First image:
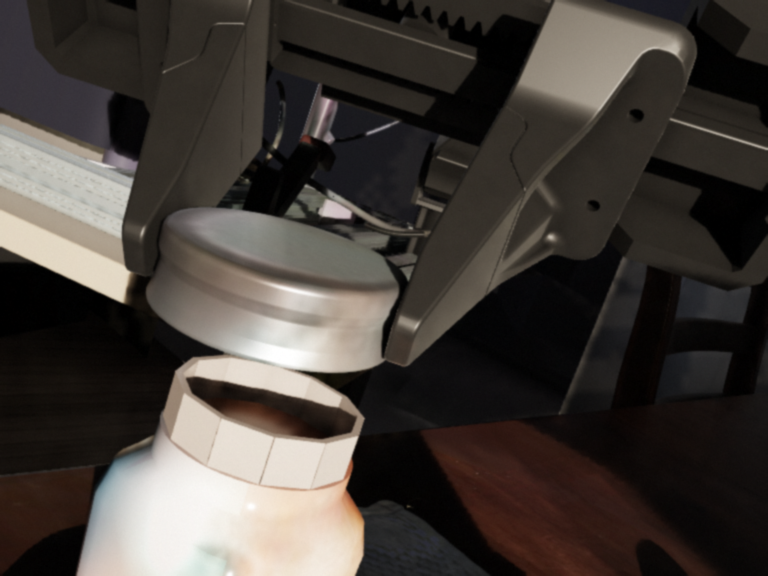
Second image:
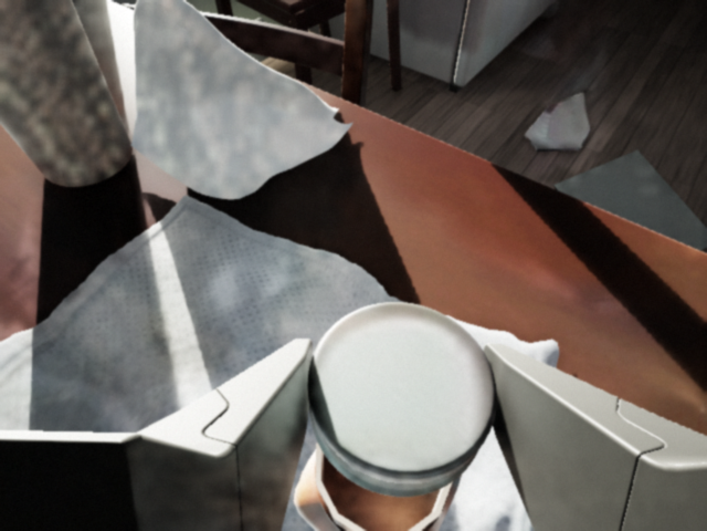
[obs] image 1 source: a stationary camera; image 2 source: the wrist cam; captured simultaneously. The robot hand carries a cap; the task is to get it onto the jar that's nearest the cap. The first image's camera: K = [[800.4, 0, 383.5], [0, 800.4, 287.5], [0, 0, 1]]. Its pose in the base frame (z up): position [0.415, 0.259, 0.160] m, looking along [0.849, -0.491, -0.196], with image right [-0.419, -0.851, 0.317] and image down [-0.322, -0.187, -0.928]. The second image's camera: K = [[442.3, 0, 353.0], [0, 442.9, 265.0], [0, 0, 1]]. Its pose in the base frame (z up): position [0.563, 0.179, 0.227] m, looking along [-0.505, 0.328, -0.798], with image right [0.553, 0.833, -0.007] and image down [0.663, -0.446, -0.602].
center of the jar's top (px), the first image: (272, 395)
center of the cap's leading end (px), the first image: (271, 317)
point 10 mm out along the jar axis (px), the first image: (288, 345)
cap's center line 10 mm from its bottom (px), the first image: (286, 262)
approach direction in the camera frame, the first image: [-0.32, 0.93, 0.20]
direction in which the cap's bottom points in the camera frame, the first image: [-0.28, 0.92, 0.26]
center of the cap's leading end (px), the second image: (396, 401)
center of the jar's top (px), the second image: (383, 460)
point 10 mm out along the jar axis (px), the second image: (385, 449)
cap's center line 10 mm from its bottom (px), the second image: (400, 382)
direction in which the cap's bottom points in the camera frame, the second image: [-0.02, 0.65, 0.76]
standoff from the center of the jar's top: 16.7 mm
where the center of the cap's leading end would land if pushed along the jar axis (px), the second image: (392, 423)
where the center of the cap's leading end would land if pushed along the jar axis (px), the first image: (244, 405)
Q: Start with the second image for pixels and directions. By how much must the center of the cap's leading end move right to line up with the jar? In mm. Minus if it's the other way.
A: -0.4
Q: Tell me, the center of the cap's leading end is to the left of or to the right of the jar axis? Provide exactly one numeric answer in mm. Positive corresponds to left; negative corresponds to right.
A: -0.4
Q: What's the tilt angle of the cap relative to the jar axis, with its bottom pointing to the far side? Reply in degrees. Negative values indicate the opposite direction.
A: -4
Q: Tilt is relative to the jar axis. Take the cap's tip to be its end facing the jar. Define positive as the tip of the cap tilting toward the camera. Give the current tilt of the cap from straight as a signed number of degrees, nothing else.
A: 4
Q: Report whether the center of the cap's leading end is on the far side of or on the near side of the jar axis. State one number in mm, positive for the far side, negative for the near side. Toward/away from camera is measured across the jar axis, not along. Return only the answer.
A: +9.7
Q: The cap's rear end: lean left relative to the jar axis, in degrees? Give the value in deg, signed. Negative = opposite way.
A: -1
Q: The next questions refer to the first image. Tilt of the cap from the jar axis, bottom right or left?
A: right
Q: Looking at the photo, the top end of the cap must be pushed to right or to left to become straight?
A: right
